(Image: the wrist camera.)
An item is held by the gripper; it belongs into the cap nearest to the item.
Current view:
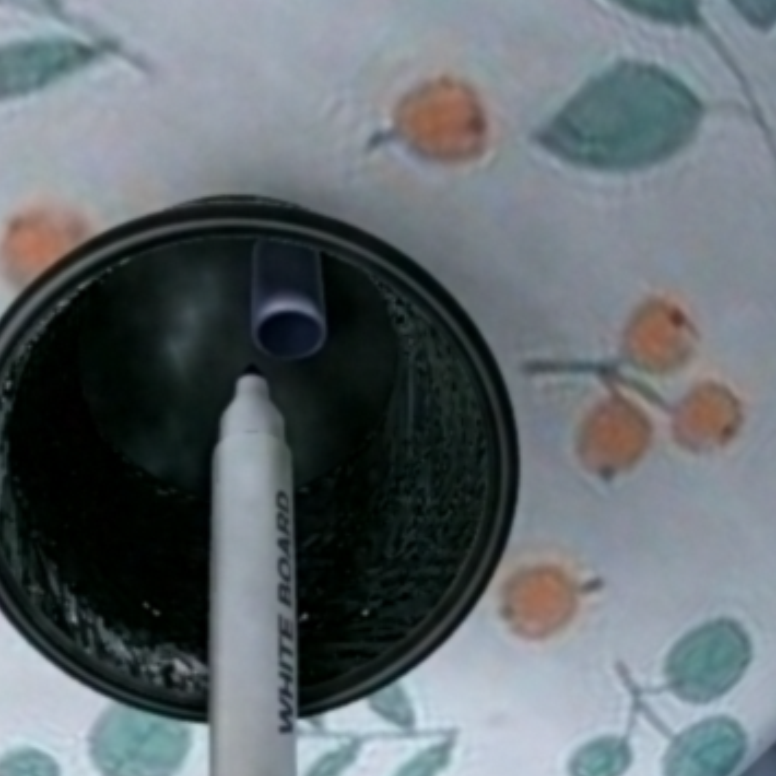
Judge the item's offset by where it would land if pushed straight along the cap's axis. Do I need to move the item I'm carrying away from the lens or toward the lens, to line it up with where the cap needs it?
I need to move it toward the lens.
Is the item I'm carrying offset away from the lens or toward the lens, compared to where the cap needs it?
It's offset away from the lens.
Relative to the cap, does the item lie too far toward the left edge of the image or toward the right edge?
It lies too far toward the left edge.
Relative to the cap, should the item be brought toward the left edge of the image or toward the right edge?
It should be brought toward the right edge.
